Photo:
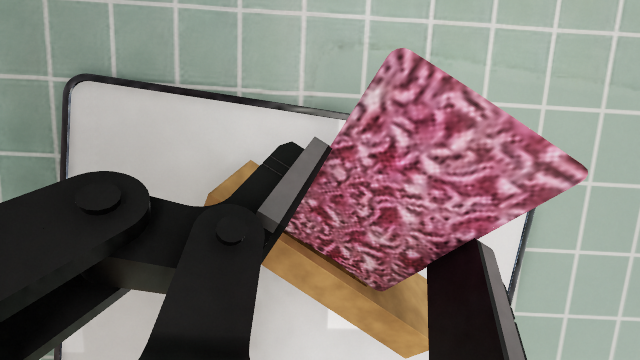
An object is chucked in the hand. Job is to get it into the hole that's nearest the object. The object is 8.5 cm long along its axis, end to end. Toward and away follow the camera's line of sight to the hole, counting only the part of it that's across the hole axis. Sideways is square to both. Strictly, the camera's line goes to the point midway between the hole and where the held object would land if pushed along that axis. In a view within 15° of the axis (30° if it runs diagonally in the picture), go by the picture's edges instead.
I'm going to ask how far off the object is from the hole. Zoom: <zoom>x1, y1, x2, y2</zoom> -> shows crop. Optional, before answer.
<zoom>190, 20, 530, 360</zoom>
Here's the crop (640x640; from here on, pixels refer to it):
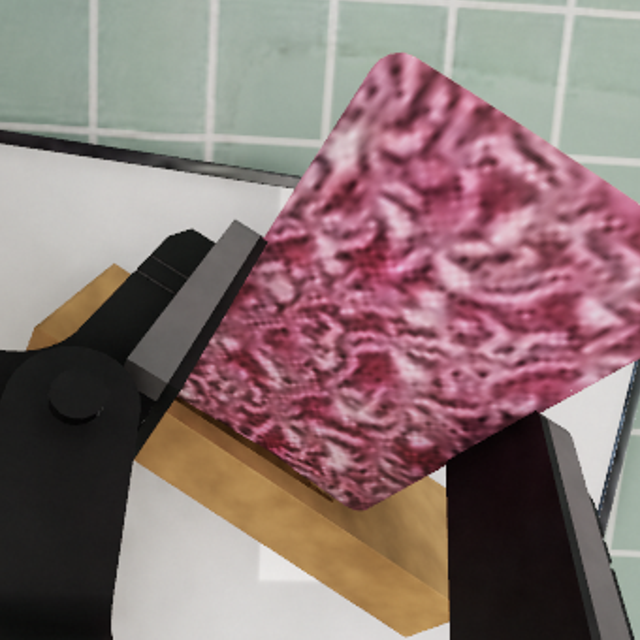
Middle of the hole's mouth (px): (239, 434)
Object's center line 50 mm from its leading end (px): (394, 332)
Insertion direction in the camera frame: [-0.49, 0.66, 0.56]
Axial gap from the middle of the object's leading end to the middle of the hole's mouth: 3 mm
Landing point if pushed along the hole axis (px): (257, 455)
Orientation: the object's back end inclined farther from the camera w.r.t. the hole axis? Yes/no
No
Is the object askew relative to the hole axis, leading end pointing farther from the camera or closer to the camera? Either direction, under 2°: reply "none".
Farther
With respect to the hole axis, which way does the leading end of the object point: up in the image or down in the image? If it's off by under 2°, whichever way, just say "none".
none
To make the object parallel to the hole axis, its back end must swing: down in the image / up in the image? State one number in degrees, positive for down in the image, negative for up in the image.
-0.2
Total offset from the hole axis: 7 mm
